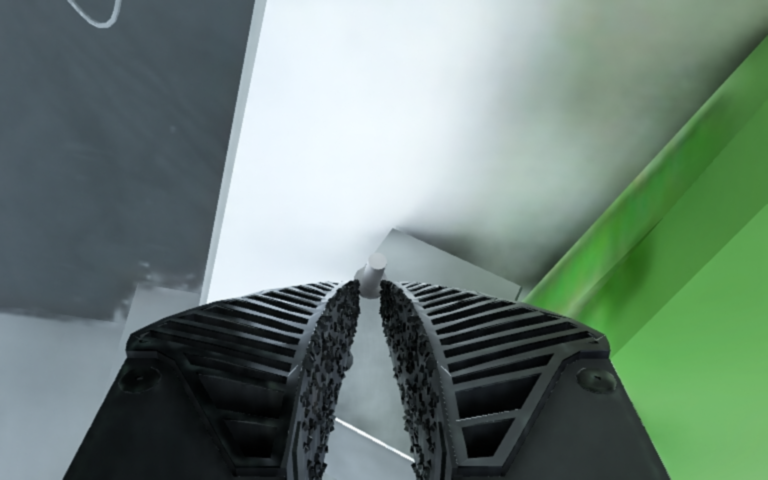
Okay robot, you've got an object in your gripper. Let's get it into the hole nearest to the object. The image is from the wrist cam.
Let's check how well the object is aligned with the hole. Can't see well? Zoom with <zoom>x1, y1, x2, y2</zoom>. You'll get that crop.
<zoom>250, 210, 490, 450</zoom>
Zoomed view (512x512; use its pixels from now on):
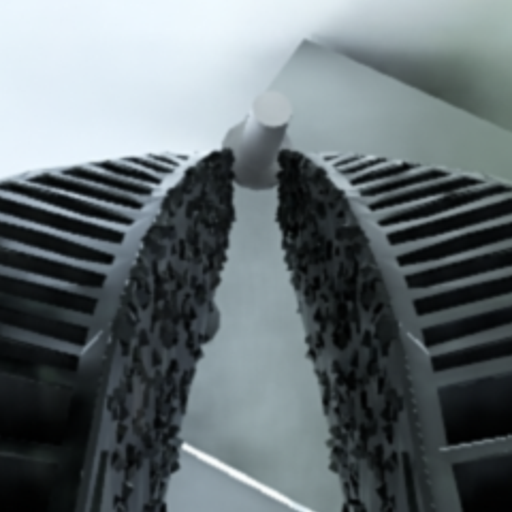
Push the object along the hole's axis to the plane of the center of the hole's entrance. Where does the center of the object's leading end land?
[221, 309]
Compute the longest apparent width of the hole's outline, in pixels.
74
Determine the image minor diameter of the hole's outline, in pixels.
60
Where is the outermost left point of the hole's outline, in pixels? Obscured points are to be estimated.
[147, 309]
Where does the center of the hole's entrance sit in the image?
[184, 317]
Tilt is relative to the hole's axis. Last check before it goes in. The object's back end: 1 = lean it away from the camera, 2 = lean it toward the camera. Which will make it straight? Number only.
1
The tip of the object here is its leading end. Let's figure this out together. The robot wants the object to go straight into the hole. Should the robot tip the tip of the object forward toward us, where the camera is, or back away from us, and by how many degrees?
Forward toward us, 14 degrees.
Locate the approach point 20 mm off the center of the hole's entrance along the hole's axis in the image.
[206, 204]
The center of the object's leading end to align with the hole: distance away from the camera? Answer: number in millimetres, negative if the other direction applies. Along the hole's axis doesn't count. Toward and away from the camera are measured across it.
-2
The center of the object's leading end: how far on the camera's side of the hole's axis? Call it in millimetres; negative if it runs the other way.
-2
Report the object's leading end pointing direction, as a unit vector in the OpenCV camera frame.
[-0.17, 0.51, 0.85]
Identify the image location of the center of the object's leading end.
[254, 161]
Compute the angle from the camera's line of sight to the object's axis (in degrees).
28
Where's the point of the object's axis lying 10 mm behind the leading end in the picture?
[270, 113]
